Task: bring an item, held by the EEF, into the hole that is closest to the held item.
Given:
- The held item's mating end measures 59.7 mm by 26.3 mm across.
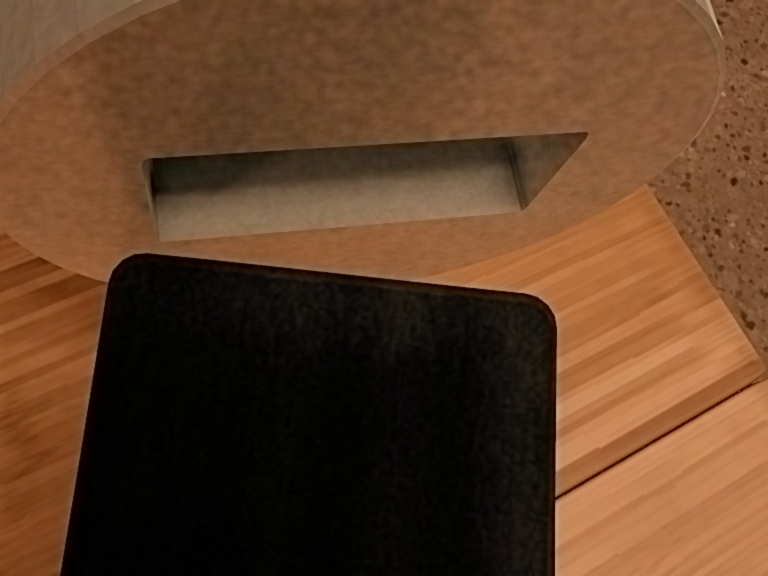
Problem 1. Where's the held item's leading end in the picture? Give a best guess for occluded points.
(333, 292)
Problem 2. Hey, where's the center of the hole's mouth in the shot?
(363, 189)
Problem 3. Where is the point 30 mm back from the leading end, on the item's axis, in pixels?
(315, 501)
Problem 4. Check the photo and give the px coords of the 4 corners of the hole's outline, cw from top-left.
(140, 158), (592, 131), (522, 211), (156, 242)
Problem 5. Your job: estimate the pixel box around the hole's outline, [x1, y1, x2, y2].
[140, 131, 592, 242]
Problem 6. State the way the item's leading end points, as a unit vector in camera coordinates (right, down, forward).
[0.07, -0.96, 0.27]
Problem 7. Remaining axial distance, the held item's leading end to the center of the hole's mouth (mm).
13.6 mm
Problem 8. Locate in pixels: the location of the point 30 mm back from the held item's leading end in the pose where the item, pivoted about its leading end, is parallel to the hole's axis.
(366, 499)
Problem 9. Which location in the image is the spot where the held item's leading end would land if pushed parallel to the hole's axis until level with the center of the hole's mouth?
(320, 208)
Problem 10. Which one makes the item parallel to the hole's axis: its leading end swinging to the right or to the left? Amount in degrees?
left, 13.3°
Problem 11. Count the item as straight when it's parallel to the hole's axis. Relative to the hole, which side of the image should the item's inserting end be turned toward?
Left
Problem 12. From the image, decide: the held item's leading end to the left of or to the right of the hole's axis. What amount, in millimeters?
left, 6.9 mm
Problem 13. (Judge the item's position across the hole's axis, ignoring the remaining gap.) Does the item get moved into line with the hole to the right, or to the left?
right
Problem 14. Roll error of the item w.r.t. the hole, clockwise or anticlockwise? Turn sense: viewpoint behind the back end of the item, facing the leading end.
anticlockwise
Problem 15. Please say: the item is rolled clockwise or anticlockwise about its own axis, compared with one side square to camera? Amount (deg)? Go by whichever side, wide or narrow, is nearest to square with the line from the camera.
clockwise, 1.6°
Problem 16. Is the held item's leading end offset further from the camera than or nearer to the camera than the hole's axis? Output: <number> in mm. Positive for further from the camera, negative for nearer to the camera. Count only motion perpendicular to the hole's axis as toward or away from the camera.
+4.3
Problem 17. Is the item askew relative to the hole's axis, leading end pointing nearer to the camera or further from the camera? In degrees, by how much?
nearer, 0.9°
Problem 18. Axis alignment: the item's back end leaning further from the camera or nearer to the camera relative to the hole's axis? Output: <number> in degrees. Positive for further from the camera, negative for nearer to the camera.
+0.9
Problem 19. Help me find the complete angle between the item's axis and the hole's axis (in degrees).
13.4°
